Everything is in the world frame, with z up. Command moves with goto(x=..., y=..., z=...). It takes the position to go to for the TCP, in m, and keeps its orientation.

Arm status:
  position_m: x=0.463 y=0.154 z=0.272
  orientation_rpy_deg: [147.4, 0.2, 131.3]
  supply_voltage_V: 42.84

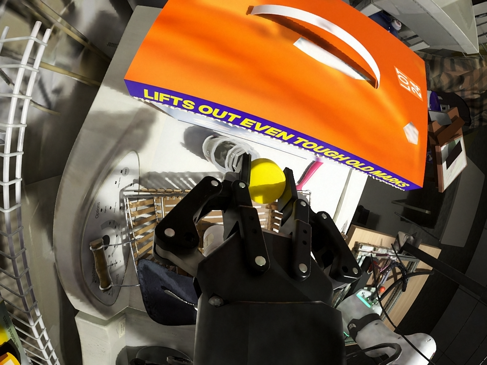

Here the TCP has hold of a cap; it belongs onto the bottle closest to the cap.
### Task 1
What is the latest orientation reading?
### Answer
[147.4, 0.2, 131.3]
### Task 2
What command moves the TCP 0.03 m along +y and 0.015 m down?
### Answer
goto(x=0.463, y=0.184, z=0.257)
